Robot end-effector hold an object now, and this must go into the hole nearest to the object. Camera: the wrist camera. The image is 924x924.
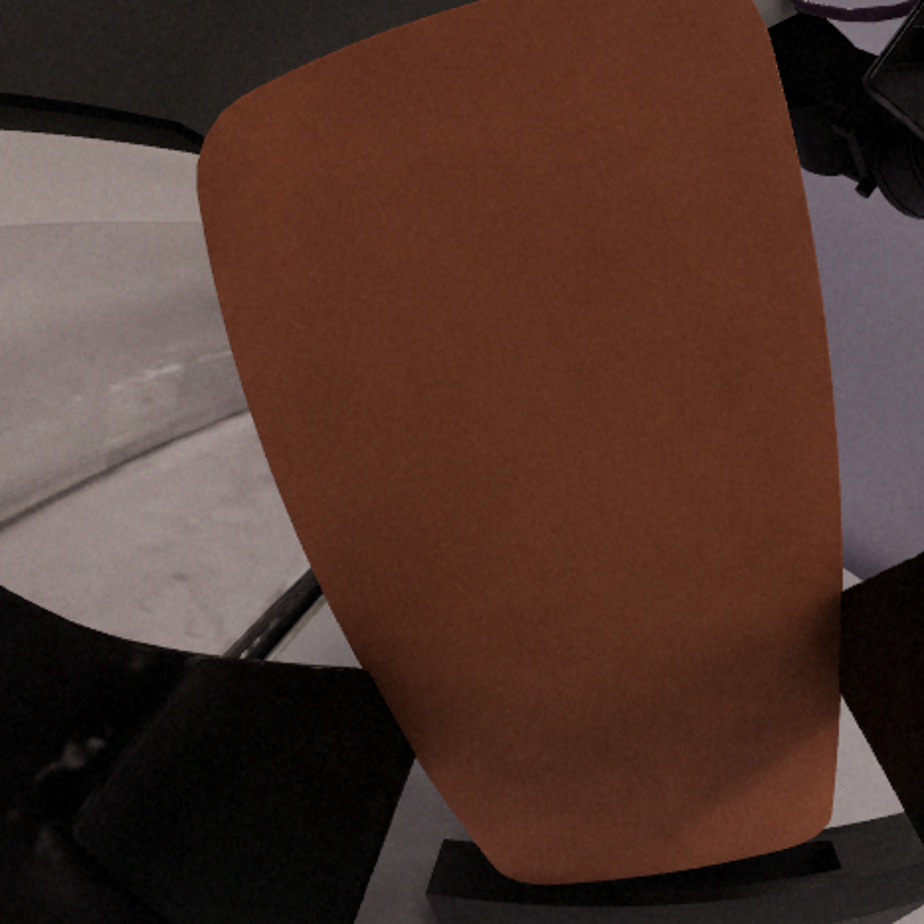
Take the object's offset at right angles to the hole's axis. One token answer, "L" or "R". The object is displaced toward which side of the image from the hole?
L
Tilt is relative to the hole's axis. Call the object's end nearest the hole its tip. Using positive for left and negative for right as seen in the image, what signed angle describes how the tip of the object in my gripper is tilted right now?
-9°
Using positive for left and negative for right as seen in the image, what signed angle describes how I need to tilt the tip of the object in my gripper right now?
9°
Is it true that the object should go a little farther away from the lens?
Yes
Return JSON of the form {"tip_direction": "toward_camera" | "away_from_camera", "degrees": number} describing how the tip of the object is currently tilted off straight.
{"tip_direction": "away_from_camera", "degrees": 9}
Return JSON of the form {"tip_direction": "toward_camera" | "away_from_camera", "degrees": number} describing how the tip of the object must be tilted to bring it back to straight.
{"tip_direction": "toward_camera", "degrees": 9}
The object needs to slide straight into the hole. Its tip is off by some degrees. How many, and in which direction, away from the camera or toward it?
9 degrees, away from the camera.
